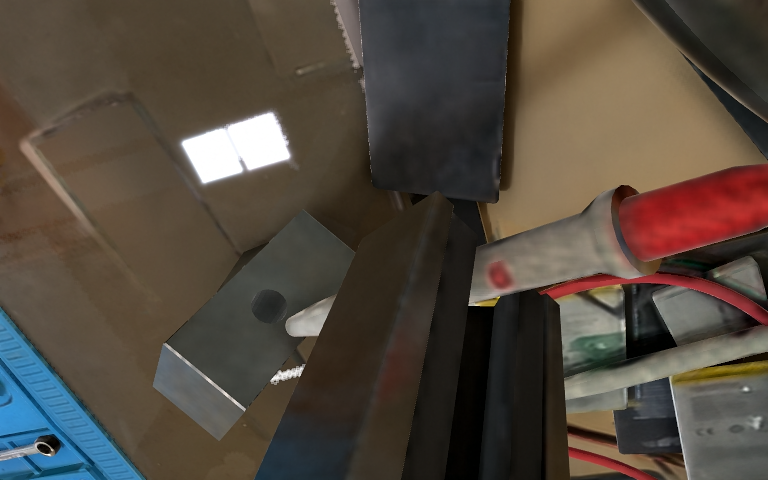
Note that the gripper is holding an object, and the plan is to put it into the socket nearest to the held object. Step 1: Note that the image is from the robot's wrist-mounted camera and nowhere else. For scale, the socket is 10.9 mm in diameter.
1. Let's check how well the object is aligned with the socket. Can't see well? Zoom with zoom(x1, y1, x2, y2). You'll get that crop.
zoom(210, 270, 350, 410)
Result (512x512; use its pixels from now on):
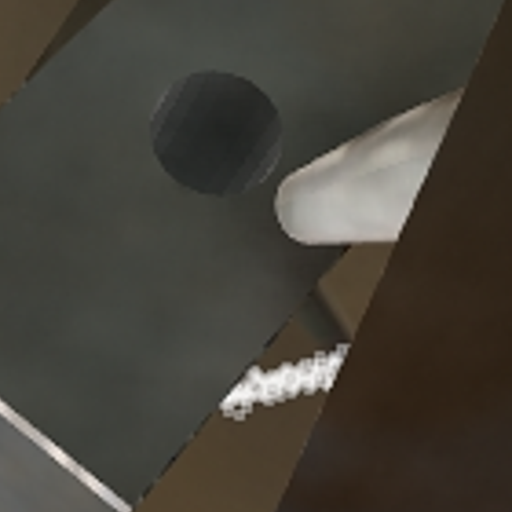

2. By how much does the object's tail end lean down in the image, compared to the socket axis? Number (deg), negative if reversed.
10

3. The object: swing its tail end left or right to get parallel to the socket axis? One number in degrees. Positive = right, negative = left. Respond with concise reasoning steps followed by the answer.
Leading end at (308, 206)
10 mm back along its center line: (371, 188)
If it were straight, that would be at (344, 160)
The difference has a component of 31.1 px right
At about 12.7 px/mm, that's 31.1 / 12.7 = 2.4 mm
Its tail end leans asin(2.4 / 10) = 14° that way, so its leading end points left
Answer: -14

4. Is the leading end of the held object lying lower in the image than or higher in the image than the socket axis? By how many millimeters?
Lower, 6.0 mm

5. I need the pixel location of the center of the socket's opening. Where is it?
(217, 132)

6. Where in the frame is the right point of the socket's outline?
(283, 143)

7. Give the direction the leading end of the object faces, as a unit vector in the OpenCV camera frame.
[-0.61, 0.26, 0.75]

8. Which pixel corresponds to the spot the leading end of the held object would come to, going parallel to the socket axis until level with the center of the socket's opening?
(301, 215)

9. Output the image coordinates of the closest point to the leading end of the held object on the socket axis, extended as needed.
(223, 122)
